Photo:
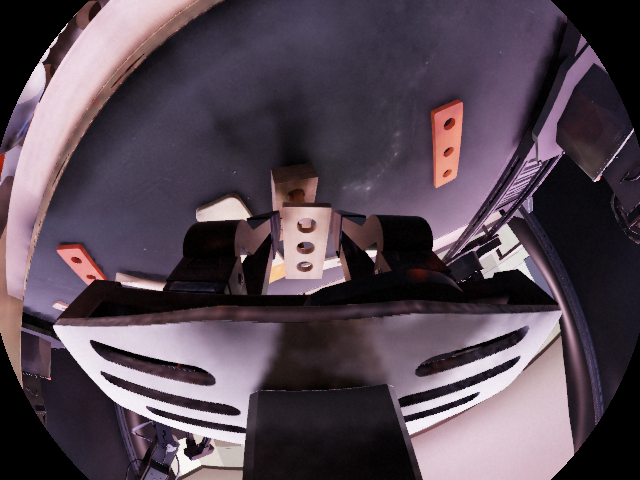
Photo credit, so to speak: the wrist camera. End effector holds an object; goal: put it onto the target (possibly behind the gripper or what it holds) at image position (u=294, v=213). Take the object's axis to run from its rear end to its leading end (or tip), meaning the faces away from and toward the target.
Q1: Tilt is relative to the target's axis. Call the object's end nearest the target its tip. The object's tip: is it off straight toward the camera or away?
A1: Away, by 18°.

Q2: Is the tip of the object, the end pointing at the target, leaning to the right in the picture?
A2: Yes

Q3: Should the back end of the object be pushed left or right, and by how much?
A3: Right, 11°

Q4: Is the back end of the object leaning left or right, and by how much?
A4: Left, 11°
